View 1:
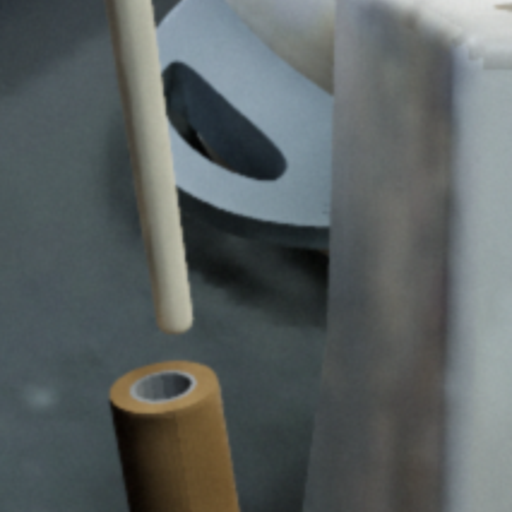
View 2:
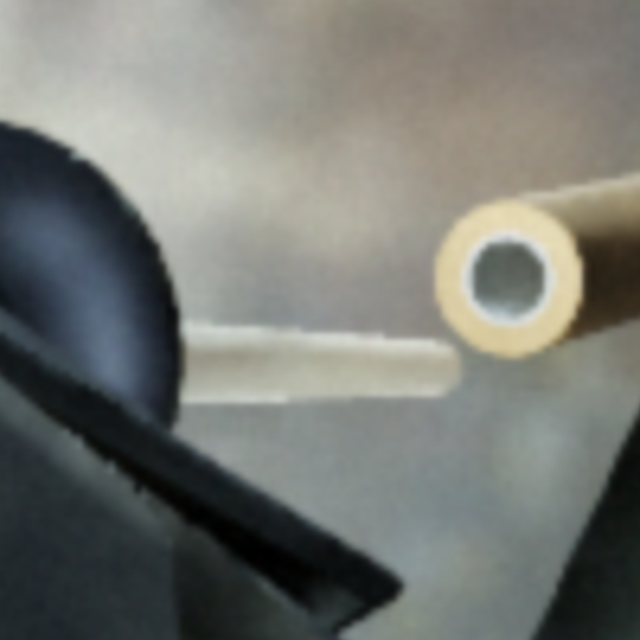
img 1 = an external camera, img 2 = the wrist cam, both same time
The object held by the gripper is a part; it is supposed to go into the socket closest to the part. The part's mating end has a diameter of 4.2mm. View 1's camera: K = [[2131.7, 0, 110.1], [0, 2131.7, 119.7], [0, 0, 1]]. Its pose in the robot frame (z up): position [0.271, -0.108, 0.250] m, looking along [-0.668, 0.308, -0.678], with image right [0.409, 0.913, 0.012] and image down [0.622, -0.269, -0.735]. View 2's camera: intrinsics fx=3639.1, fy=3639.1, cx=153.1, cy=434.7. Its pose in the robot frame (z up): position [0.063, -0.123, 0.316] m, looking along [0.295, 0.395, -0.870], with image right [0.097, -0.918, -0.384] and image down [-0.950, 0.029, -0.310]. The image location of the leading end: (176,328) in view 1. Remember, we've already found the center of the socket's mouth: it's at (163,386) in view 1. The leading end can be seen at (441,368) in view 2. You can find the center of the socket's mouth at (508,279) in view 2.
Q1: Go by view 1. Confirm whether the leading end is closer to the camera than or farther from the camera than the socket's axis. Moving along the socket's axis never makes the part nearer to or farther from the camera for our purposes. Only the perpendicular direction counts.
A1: Farther

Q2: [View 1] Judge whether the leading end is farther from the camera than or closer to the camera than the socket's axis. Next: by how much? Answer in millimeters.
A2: 7.0 mm farther

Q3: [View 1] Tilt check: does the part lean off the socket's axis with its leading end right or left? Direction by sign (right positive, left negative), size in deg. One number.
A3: -1

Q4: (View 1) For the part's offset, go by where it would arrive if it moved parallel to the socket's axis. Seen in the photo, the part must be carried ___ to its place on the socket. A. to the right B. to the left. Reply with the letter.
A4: B

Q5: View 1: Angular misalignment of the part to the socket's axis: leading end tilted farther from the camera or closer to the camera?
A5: Farther
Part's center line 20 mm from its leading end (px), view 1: (150,152)
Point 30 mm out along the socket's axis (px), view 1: (114,100)
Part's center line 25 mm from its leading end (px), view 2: (321,366)
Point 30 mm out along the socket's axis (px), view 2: (362,316)
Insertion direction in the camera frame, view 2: [0.39, -0.12, 0.91]
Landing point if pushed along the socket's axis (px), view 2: (452,365)
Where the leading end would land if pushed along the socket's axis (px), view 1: (179,351)

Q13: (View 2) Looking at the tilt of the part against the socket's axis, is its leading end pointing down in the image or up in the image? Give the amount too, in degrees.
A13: 6° down

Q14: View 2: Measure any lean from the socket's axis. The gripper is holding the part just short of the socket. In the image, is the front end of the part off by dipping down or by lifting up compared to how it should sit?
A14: down
